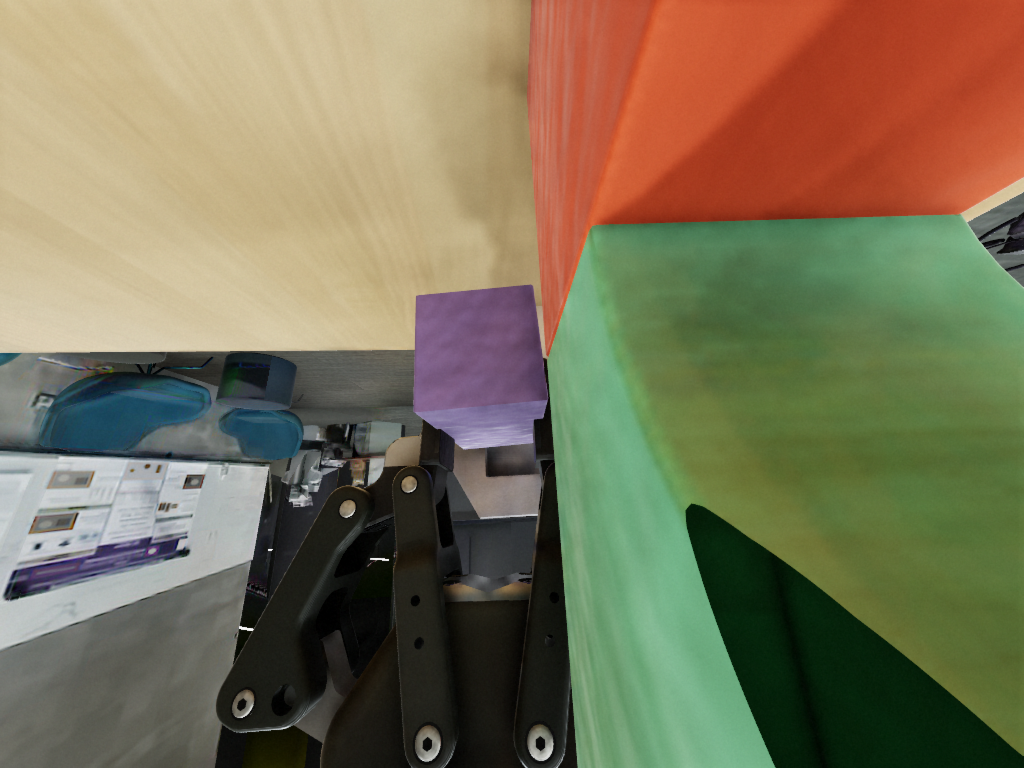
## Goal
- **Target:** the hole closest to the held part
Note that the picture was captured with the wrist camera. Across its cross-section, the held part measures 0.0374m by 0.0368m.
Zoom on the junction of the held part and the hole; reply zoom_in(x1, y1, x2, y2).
zoom_in(390, 310, 630, 550)
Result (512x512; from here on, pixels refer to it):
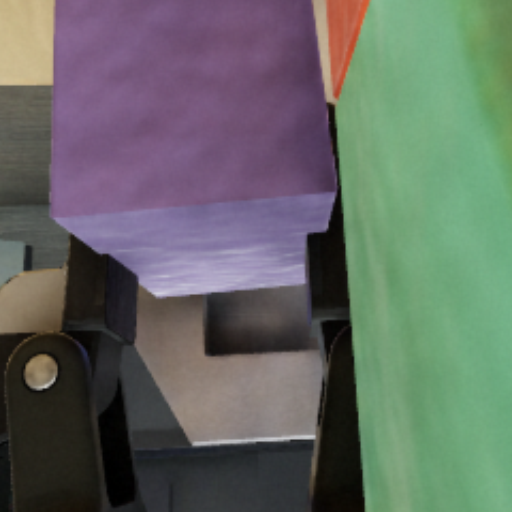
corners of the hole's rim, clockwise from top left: [199, 199], [347, 191], [362, 347], [204, 356]
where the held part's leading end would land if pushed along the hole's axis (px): [230, 218]
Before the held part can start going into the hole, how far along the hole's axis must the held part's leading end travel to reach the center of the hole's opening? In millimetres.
Hard to tell when looking along the axis: roughly 0 to 11 mm. A look from the side would settle it.
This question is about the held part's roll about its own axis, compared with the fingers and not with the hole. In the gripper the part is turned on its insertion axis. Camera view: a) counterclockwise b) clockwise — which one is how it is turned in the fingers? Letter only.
a
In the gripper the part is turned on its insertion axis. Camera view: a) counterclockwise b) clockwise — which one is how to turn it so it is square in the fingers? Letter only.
b
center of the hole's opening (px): [278, 271]
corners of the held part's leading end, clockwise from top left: [150, 147], [296, 133], [313, 283], [155, 297]
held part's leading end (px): [229, 212]
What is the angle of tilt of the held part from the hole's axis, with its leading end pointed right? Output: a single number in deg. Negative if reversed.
2
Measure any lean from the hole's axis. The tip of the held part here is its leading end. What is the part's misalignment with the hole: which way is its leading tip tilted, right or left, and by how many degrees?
Right, 2 degrees
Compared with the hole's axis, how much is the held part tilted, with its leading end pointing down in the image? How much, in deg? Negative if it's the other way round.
3
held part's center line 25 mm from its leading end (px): [219, 181]
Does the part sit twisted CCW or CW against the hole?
It sits twisted 2° CCW.
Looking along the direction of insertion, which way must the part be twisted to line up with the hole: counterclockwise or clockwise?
clockwise
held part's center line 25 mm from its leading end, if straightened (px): [223, 188]
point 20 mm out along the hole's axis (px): [280, 261]
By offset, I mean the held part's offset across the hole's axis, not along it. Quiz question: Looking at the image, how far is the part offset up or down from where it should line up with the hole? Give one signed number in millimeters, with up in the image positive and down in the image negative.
+13.2 mm
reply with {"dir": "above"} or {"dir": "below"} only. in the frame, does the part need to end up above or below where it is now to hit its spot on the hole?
{"dir": "below"}
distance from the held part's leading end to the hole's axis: 17.9 mm
